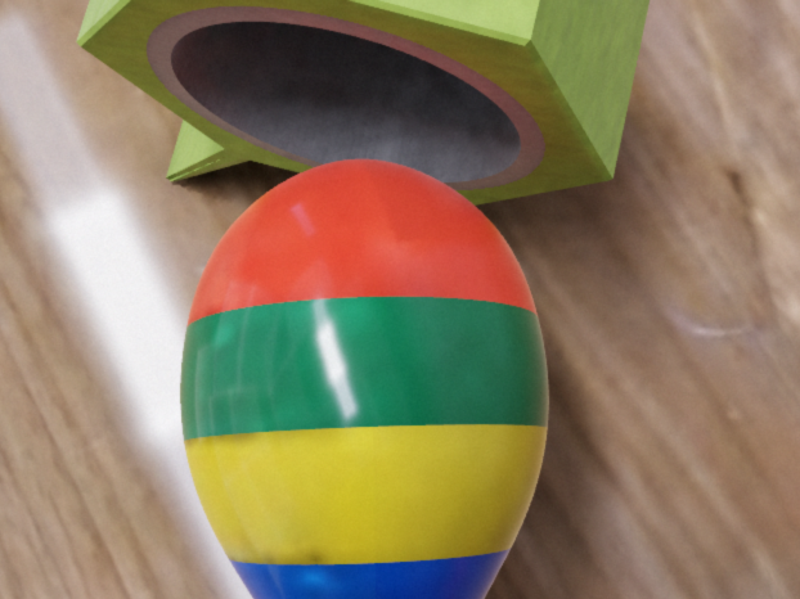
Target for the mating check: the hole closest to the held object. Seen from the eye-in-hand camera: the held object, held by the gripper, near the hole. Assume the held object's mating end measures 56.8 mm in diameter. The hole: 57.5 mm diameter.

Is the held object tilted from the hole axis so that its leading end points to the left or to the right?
left
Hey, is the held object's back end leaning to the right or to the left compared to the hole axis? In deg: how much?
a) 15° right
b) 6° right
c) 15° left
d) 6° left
a
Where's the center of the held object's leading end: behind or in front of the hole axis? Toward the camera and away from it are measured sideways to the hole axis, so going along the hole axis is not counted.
behind
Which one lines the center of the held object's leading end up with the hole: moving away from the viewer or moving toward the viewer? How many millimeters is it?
2.7 mm toward
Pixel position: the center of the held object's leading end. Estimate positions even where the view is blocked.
x=358, y=164
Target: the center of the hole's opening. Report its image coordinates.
x=346, y=114
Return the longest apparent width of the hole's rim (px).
362
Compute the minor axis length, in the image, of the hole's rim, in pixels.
131
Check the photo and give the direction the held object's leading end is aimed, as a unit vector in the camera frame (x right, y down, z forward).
[-0.03, -0.99, 0.17]
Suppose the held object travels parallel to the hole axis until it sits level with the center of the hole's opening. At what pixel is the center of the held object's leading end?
x=368, y=126
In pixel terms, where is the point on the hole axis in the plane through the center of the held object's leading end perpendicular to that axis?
x=335, y=153
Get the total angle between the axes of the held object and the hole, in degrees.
15
